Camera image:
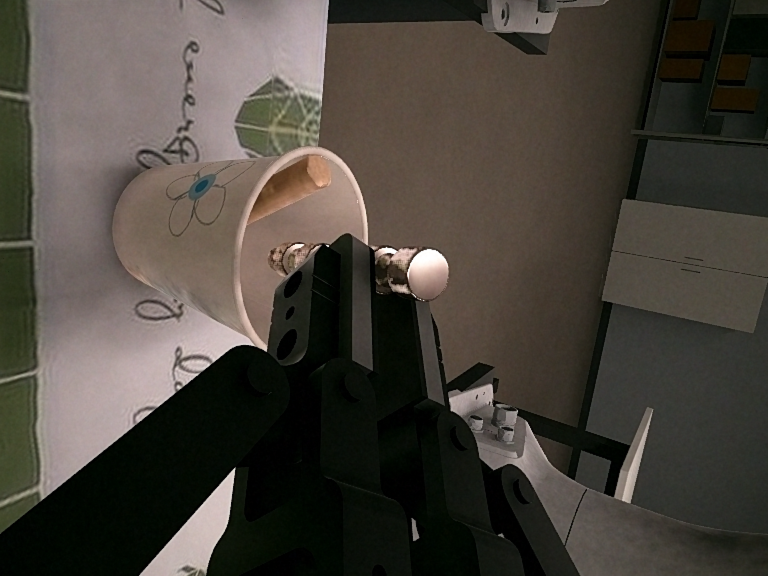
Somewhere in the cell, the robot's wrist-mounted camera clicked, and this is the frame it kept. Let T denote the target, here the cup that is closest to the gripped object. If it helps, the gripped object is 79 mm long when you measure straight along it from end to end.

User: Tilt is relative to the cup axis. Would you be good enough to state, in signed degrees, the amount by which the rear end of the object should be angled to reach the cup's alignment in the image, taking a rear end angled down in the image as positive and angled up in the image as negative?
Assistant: +4°
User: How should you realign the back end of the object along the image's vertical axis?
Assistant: Tilt it down
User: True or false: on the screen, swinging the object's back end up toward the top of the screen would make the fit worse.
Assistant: True
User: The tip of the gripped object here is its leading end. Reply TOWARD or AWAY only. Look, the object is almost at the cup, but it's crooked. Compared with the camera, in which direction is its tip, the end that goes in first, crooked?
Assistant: AWAY
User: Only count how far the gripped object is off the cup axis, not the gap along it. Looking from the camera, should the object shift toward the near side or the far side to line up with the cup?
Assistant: Far side
